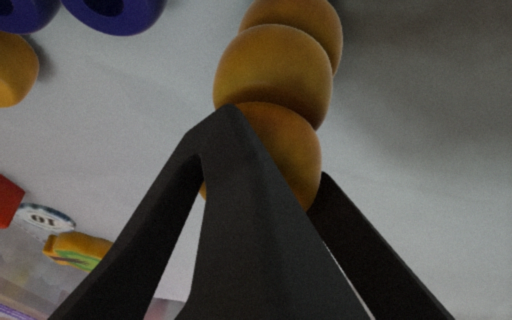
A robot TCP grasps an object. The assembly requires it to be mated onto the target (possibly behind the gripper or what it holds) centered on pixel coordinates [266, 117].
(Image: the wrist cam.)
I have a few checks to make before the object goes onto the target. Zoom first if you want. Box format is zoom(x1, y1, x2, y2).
zoom(150, 30, 340, 220)
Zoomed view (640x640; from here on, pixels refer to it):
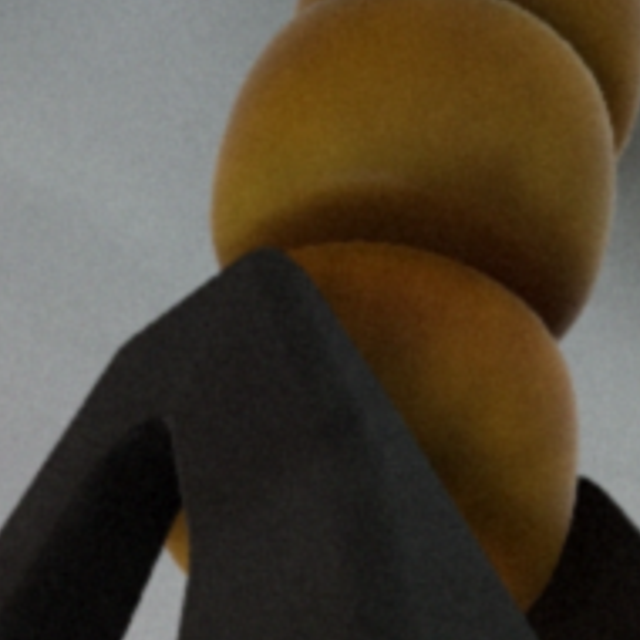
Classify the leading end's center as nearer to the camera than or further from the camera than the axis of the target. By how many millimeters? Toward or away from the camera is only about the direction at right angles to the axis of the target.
further, 5.4 mm
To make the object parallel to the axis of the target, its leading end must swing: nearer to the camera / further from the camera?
nearer
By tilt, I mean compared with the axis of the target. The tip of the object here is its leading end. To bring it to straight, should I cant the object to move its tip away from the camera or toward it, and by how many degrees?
Tip toward the camera, 4°
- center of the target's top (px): [392, 295]
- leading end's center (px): [389, 352]
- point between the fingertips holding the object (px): [370, 423]
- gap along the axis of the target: 1.1 mm
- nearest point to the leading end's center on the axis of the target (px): [390, 307]
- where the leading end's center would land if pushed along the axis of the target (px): [391, 340]
